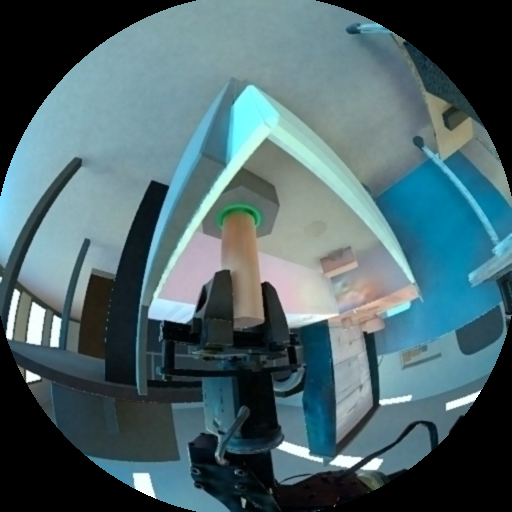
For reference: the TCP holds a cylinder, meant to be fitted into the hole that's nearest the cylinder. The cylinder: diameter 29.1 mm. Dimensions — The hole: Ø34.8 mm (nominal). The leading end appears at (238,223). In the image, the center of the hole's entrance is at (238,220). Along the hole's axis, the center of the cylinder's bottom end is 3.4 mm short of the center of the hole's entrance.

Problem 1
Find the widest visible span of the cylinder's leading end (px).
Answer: 32 px
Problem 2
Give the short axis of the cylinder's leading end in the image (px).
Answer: 23 px
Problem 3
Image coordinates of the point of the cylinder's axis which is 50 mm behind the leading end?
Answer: (239,271)
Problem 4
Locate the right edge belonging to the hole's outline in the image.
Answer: (257,219)
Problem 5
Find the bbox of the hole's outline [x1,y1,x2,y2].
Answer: [219, 207, 257, 232]
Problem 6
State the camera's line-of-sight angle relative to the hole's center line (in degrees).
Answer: 48°
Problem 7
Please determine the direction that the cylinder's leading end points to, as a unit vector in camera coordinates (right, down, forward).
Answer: [-0.07, -0.82, 0.57]
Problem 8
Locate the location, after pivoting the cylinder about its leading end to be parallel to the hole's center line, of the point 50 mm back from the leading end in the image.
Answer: (241,273)
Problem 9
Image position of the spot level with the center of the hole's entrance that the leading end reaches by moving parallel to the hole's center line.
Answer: (238,220)
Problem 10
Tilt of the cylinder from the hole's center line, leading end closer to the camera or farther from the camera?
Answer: Farther
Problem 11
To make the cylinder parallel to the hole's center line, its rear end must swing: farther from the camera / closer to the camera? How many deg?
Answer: Farther, 4°
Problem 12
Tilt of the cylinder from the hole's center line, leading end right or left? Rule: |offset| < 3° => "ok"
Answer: ok
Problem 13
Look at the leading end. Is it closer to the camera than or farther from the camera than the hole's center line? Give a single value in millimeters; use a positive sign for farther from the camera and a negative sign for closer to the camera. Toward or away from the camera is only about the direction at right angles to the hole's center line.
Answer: -0.4
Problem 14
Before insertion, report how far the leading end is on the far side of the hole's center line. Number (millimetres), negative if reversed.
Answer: -0.4
